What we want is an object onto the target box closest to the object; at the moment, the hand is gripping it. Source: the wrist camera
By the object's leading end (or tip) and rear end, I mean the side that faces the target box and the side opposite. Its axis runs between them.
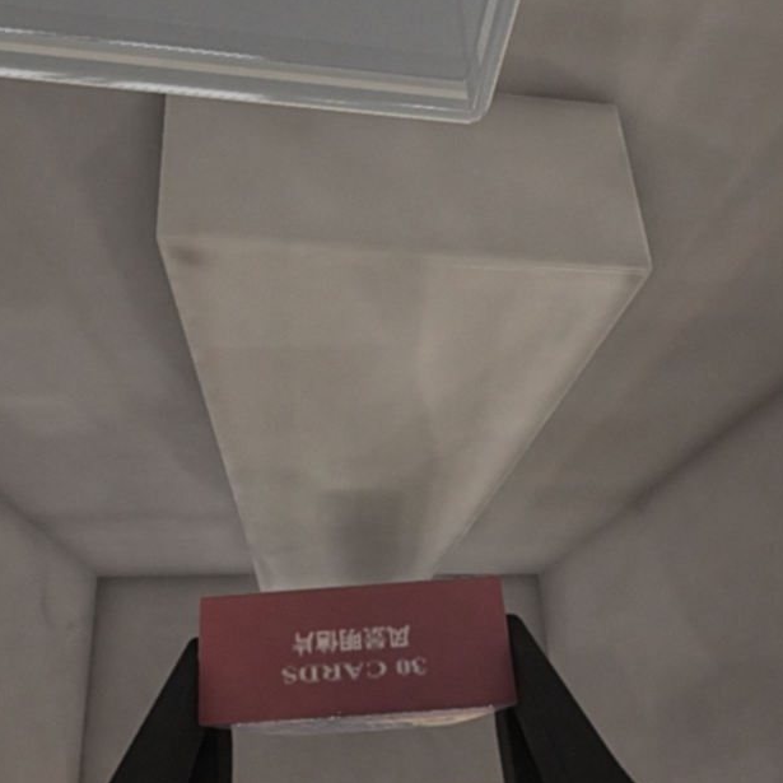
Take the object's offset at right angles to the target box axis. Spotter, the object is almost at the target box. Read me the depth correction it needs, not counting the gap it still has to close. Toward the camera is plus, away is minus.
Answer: +9.7 mm
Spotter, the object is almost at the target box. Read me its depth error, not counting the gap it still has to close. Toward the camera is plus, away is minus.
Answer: -9.7 mm
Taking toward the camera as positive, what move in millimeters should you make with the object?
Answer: 9.7 mm
